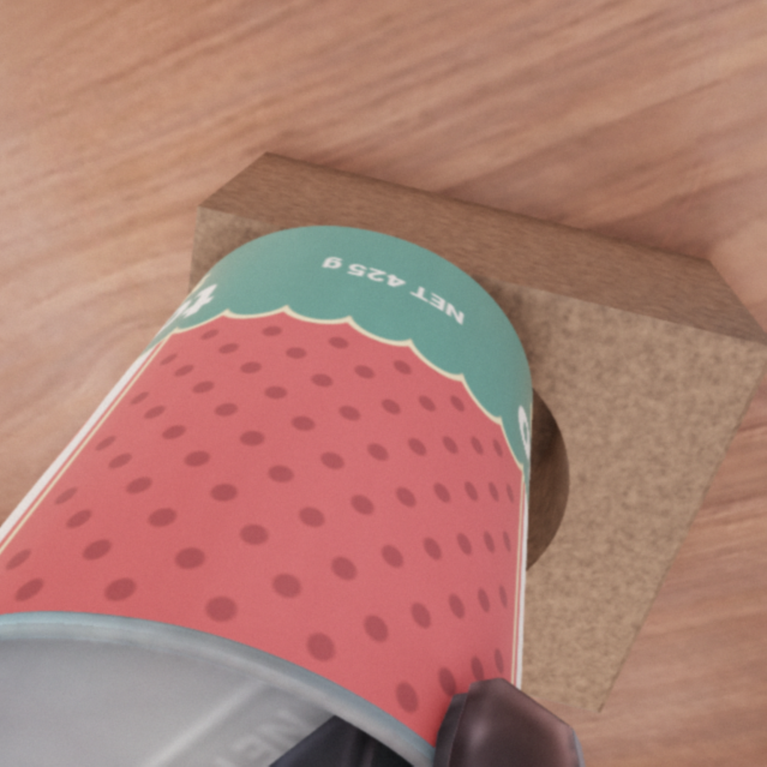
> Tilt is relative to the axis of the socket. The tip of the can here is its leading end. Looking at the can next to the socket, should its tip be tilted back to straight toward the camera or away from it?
Its tip should be tilted back away from the camera.
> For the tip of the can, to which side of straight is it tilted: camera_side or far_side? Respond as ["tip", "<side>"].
["tip", "camera_side"]
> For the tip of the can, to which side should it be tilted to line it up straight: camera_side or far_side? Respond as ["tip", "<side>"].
["tip", "far_side"]
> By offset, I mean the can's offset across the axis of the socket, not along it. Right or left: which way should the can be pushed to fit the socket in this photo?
It should be pushed to the right.
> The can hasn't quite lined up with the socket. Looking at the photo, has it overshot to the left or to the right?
It has overshot to the left.
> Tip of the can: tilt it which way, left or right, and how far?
1.9° to the left
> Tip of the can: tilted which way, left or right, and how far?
1.9° to the right
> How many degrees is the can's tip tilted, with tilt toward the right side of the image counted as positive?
1.9°
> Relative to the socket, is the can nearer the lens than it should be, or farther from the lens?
Nearer
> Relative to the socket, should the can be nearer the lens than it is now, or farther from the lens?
Farther
